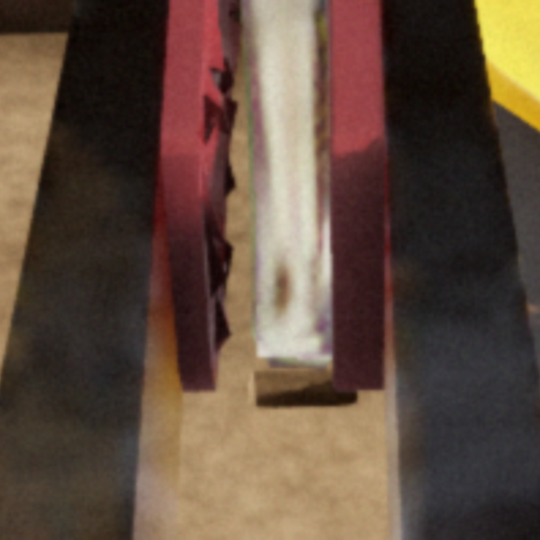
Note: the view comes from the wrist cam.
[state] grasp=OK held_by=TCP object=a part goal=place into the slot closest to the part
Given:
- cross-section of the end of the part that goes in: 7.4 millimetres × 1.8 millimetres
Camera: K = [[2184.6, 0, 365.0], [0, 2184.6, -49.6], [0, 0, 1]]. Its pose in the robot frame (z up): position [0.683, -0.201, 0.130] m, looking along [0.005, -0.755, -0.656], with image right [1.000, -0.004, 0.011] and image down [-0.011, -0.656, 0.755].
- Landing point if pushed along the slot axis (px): [300, 405]
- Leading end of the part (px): [298, 366]
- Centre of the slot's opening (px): [303, 388]
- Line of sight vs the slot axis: 30°
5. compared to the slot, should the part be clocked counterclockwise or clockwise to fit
counterclockwise
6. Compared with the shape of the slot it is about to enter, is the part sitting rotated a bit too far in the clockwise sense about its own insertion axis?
Yes
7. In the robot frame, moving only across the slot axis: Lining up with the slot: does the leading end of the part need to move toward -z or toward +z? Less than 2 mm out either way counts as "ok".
ok
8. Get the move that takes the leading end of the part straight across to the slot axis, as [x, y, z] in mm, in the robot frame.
[0.2, 0.0, -1.6]
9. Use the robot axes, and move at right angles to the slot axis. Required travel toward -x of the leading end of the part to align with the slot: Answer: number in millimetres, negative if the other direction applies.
-0.2
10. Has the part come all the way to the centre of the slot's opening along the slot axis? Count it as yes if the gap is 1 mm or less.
No
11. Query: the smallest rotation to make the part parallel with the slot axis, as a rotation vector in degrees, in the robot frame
[22, 0, 0]
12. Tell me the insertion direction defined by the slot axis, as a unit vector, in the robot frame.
[0.00, -1.00, 0.00]
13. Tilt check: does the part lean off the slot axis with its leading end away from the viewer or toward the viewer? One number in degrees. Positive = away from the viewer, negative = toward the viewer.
-22
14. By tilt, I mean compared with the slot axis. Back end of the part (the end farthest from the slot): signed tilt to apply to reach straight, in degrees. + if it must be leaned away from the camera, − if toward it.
-22°
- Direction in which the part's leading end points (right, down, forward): [0.01, 0.89, 0.45]
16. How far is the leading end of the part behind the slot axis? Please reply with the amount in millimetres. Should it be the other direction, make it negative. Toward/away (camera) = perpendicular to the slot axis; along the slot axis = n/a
-1.5
